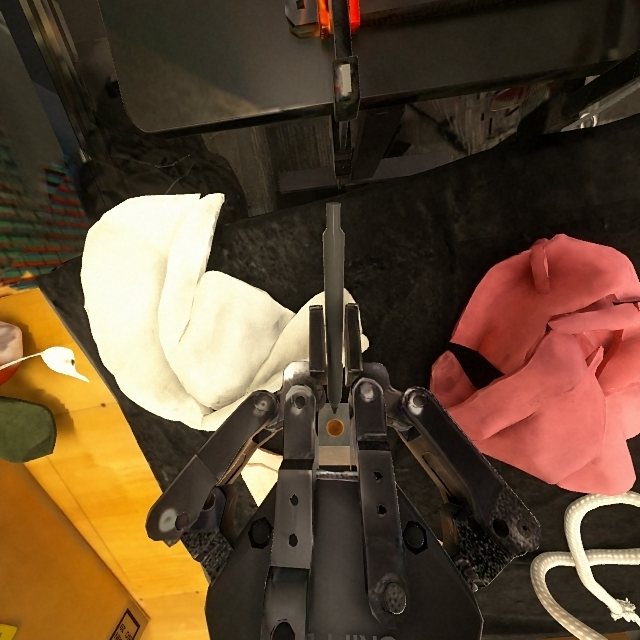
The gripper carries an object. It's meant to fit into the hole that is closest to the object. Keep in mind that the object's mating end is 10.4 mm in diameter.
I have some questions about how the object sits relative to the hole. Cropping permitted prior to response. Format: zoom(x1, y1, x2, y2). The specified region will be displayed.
zoom(290, 380, 390, 480)
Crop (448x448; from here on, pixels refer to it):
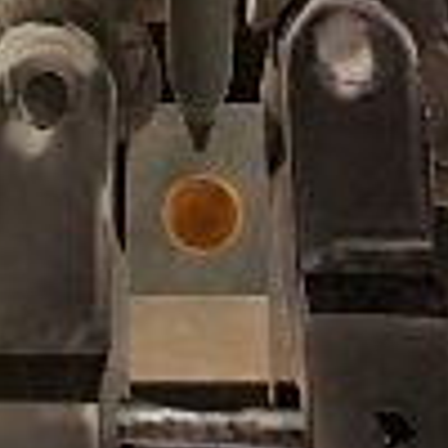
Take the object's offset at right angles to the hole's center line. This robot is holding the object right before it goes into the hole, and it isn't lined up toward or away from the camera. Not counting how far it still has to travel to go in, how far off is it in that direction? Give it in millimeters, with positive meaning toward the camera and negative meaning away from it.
-7 mm
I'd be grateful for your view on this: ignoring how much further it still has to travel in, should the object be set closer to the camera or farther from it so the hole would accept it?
closer
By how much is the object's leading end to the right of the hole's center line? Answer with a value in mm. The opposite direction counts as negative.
0
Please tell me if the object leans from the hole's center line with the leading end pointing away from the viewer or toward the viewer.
toward
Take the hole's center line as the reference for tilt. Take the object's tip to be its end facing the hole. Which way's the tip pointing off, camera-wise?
Toward the camera.
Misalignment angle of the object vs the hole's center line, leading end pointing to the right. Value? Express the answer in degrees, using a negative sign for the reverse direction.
0
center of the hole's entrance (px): [202, 213]
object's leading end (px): [200, 147]
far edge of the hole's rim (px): [202, 179]
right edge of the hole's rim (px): [238, 214]
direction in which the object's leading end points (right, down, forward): [0.04, 0.83, 0.56]
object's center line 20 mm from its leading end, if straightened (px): [200, 83]
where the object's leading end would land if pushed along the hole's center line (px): [200, 174]
